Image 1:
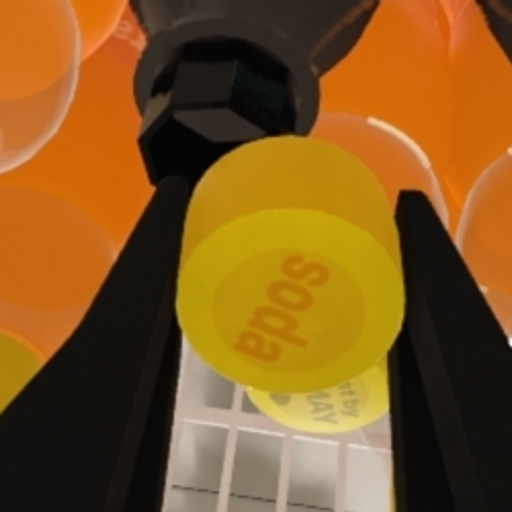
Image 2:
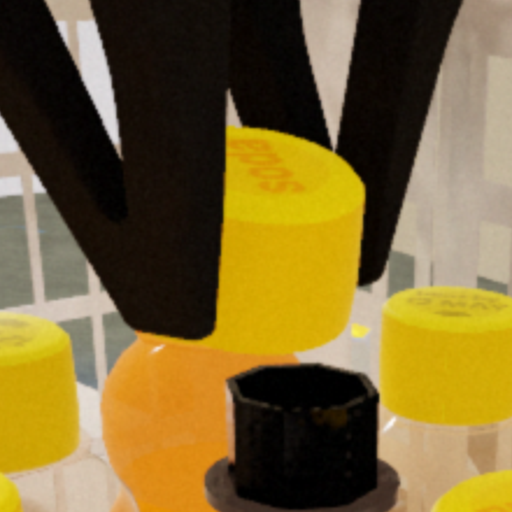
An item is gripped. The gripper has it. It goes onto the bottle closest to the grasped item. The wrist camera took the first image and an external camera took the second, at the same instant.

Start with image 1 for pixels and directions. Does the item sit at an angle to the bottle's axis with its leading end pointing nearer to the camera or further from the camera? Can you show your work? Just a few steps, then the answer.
Leading end at (289, 226)
10 mm back along its center line: (289, 269)
If it were straight, that would be at (282, 281)
The difference has a component of 11.9 px nearer to the camera
At about 5.35 px/mm, that's 11.9 / 5.35 = 2.2 mm
Its tail end leans asin(2.2 / 10) = 13° that way, so its leading end points further from the camera
Final answer: further
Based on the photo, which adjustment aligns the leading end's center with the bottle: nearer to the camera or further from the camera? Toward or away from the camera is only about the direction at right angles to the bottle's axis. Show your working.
Image 1: leading end at (289, 226), bottle at (212, 159)
Image 2: leading end at (247, 302), bottle at (301, 385)
Let g be the gap along the axis, d the offset away from image 1's camera, and s the offset to the right in image 1
s ≈ 12.2 mm
In image 1 it looks 6.7 mm out along the axis: 0.67 g + 0.74 d - 0.04 s = 6.7
In image 2 it looks 10.9 mm out along the axis: 0.95 g + 0.25 d - 0.2 s = 10.9
Solving: g = 15.1 mm, d = -3.9 mm
Final answer: further
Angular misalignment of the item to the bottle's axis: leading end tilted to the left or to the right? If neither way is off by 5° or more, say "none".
none
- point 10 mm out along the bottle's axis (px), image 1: (202, 206)
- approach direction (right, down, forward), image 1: [0.13, -0.63, 0.77]
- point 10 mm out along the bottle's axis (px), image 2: (300, 319)
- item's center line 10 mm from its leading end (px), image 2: (252, 233)
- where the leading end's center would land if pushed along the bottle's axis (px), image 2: (251, 409)
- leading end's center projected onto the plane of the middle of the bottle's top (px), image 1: (297, 152)
